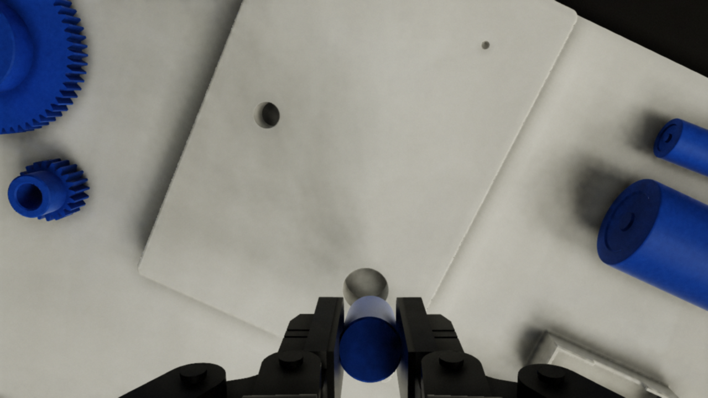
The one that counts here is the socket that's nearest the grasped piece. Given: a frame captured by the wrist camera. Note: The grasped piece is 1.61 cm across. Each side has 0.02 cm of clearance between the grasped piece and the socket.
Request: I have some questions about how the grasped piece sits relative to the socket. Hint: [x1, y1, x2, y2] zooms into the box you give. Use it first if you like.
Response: [280, 188, 490, 398]
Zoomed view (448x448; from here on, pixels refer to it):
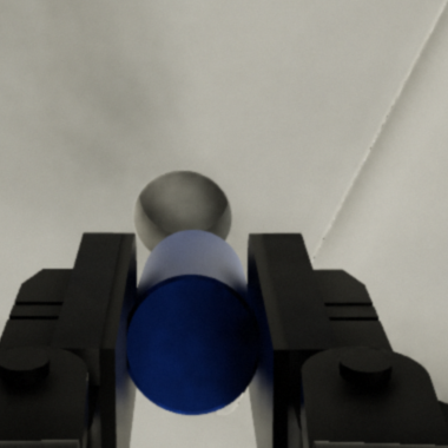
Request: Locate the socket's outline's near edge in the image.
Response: [184, 170]
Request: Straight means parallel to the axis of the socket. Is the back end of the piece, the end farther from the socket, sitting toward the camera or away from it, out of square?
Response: Toward the camera
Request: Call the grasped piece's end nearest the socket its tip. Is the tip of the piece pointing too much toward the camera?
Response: No
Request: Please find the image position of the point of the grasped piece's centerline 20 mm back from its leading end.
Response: [192, 302]
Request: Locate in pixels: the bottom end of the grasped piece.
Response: [193, 280]
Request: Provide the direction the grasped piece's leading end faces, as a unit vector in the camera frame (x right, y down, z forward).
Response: [0.03, 0.07, 1.00]
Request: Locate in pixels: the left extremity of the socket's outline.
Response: [133, 214]
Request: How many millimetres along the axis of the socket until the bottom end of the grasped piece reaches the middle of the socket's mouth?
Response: 19.4 mm
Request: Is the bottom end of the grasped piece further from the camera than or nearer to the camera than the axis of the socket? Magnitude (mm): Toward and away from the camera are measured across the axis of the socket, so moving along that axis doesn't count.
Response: 3.3 mm further
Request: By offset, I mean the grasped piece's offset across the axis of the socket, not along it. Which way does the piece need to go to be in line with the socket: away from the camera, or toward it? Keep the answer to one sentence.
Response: It needs to go toward the camera.
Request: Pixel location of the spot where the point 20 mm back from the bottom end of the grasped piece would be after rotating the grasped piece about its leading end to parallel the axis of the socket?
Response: [191, 337]
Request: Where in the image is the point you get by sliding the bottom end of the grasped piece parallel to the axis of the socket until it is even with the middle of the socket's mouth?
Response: [195, 236]
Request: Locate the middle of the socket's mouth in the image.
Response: [182, 217]
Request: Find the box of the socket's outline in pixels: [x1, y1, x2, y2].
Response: [134, 170, 230, 263]
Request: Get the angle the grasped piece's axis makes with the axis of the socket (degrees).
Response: 15
